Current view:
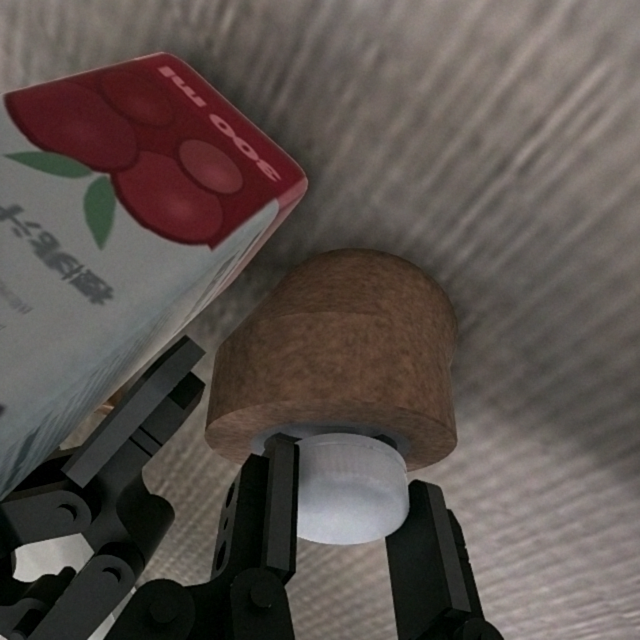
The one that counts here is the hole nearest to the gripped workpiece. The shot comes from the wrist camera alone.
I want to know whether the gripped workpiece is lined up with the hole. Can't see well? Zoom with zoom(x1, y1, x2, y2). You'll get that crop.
zoom(260, 350, 520, 610)
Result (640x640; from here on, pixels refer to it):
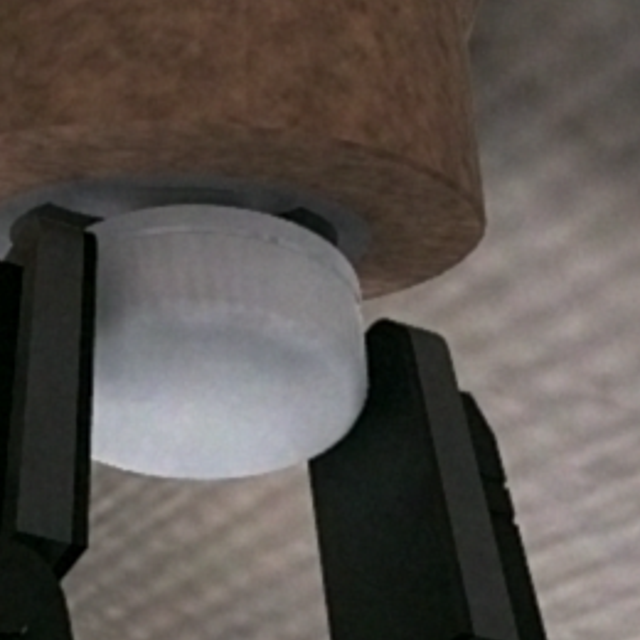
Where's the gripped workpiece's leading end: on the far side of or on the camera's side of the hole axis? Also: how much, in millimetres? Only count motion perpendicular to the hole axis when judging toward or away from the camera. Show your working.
Leading end at (195, 295), hole at (172, 241)
Gap along the axis ≈ 6.8 mm
Pushed straight in, it lands at (196, 239)
Its miss has a component of 2.7 px towards the camera
Scale that way ≈ 2.5 px/mm
Offset = 2.7 / 2.5 = 1.1 mm
Answer: Camera's side, 1.1 mm
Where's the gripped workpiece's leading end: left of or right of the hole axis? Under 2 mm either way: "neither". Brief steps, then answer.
Leading end at (195, 295), hole at (172, 241)
Gap along the axis ≈ 6.8 mm
Pushed straight in, it lands at (196, 239)
Its miss has a component of 23.3 px right
Scale that way ≈ 8.28 px/mm
Offset = 23.3 / 8.28 = 2.8 mm
Answer: Right
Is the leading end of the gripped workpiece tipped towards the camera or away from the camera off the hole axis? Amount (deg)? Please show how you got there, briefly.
If it were straight, the gripped workpiece would be seen about 75° from end-on
It's seen about 58° from end-on
Its tail end leans 75 - 58 = 17° towards the camera, so its leading end points away from the camera
Answer: Away, 17°
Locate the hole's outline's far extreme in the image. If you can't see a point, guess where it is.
(173, 286)
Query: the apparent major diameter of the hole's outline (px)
330 px
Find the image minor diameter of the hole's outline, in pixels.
99 px
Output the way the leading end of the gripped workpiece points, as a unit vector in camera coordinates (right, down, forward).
[0.03, -0.68, 0.73]
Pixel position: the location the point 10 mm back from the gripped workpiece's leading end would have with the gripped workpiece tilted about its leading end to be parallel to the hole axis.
(195, 383)
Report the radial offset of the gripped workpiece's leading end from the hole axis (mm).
3.0 mm
